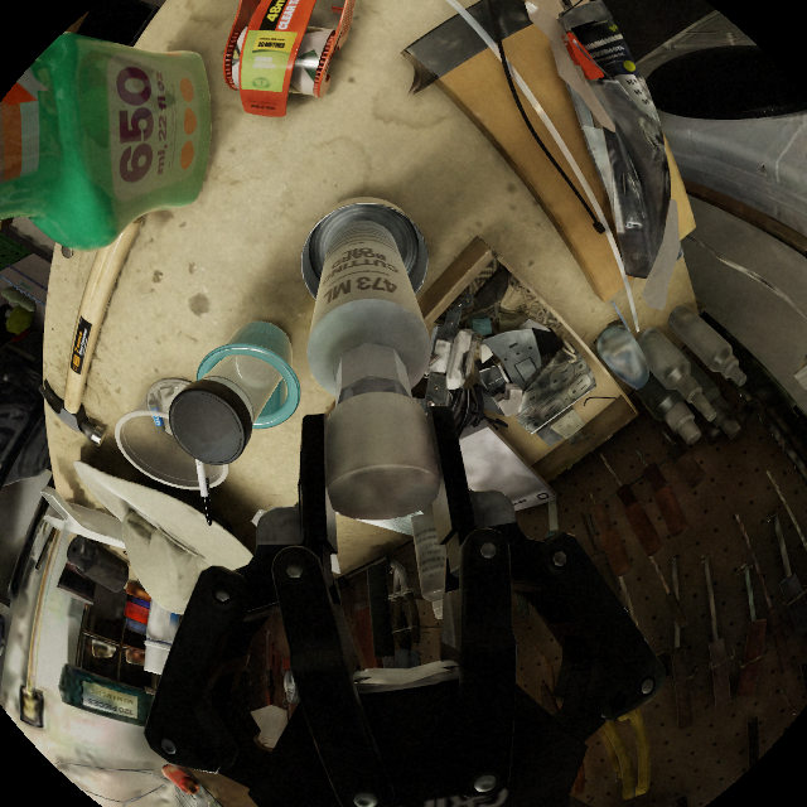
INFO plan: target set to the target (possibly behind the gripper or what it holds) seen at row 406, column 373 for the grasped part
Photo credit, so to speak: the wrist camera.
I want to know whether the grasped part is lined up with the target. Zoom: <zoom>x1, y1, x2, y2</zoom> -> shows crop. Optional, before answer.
<zoom>290, 330, 480, 520</zoom>
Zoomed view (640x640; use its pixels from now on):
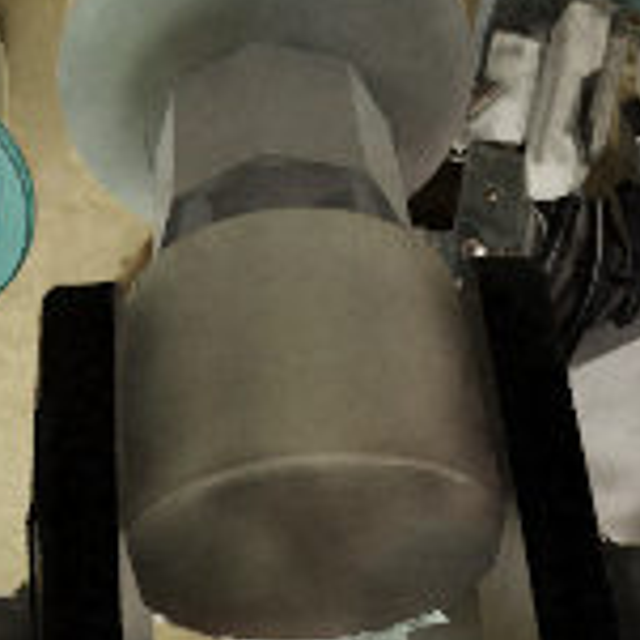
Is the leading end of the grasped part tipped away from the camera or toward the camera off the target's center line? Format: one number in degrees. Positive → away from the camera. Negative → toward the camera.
-5
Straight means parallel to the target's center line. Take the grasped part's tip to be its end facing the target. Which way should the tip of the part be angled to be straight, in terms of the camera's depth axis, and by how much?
Away from the camera, 5°
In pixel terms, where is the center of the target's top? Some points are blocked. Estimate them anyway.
[281, 256]
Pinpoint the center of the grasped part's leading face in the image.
[290, 325]
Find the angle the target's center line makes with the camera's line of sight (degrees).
43 degrees
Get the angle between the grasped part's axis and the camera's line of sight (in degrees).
51 degrees
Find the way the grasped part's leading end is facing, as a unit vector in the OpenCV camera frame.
[-0.13, -0.74, 0.67]
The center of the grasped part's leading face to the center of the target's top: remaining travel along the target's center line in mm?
11.2 mm
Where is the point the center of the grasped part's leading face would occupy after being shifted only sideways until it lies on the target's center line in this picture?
[288, 337]
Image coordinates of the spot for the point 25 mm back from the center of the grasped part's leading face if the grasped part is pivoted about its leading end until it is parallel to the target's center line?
[313, 550]
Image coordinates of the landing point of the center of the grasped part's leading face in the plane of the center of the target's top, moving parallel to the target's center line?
[283, 244]
